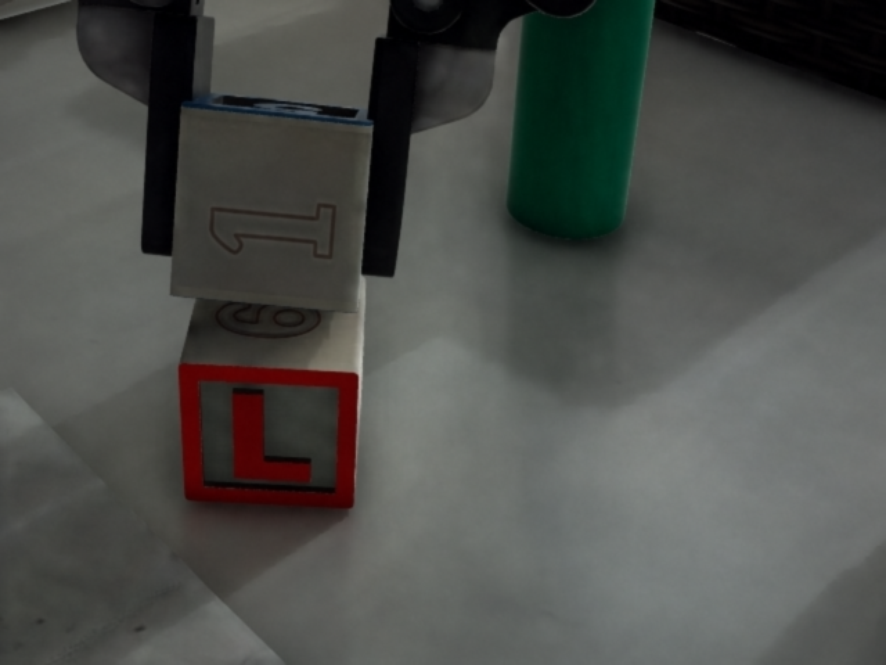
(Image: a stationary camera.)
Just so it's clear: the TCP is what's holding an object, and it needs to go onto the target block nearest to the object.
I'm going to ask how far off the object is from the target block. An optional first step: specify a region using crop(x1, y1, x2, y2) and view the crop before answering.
crop(30, 0, 490, 460)
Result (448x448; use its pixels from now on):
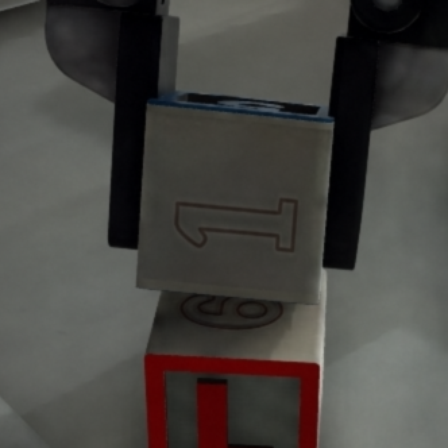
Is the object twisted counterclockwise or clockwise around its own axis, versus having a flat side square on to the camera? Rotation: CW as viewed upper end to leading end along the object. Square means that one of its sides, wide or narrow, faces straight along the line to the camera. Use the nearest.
Clockwise
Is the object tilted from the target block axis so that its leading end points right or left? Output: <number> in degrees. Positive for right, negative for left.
-4
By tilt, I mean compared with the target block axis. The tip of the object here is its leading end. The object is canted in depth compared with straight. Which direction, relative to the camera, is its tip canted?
Toward the camera
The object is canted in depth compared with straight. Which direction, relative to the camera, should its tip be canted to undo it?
Away from the camera
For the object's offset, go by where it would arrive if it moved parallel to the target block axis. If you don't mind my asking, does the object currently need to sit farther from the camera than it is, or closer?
farther
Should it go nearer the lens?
No
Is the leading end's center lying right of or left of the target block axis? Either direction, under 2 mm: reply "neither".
neither
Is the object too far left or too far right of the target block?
left
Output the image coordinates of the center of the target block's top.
(240, 308)
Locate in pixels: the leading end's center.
(234, 279)
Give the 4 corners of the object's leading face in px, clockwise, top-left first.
(160, 256), (323, 272), (318, 305), (134, 288)
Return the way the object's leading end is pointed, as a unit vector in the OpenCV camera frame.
[-0.10, 0.97, 0.21]
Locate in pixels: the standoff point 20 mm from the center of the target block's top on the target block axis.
(240, 208)
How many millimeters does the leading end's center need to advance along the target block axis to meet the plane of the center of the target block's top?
8.0 mm
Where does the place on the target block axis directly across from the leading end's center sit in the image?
(240, 269)
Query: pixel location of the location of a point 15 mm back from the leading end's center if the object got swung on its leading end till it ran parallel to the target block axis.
(234, 202)
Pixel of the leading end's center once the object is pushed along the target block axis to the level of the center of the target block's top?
(234, 318)
